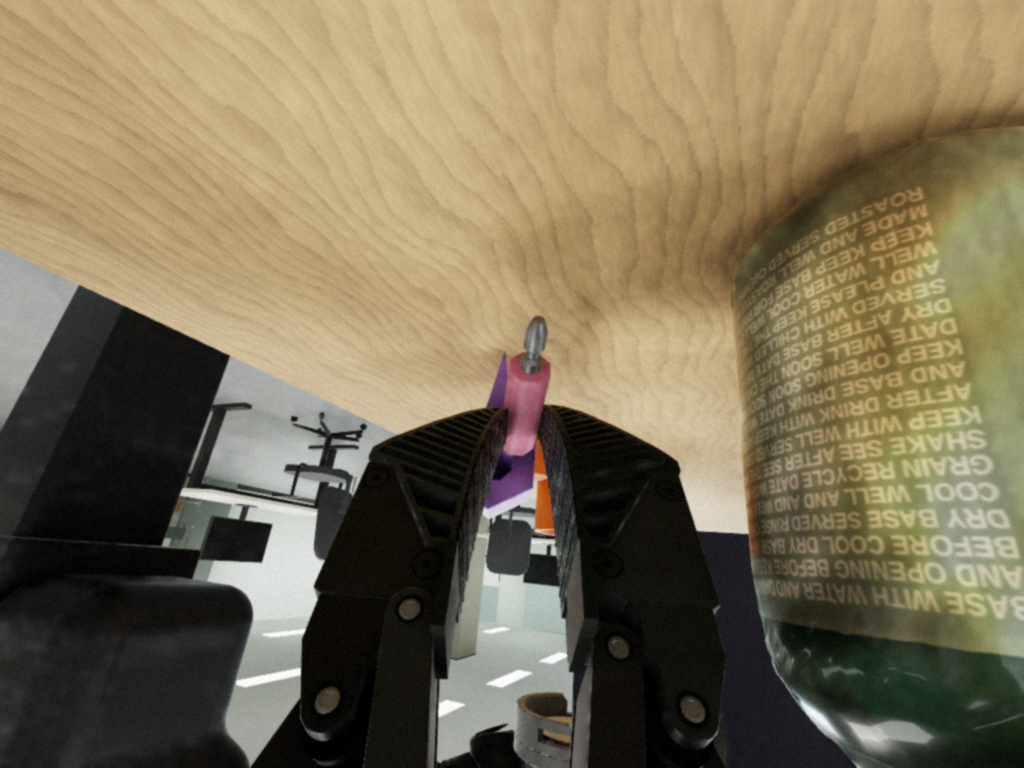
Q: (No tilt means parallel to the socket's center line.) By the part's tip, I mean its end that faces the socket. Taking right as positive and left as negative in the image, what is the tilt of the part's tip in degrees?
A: -4°
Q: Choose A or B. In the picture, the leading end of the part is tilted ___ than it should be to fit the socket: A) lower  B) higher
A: A
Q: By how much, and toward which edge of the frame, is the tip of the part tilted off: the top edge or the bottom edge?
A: 20° toward the bottom edge
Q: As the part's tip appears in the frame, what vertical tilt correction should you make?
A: Tip tilted up
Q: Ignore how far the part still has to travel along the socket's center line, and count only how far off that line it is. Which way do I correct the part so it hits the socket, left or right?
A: left
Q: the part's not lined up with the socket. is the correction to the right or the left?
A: to the left
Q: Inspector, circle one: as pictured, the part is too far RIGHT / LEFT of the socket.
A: Right
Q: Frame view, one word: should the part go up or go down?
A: down
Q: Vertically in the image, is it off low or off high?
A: High
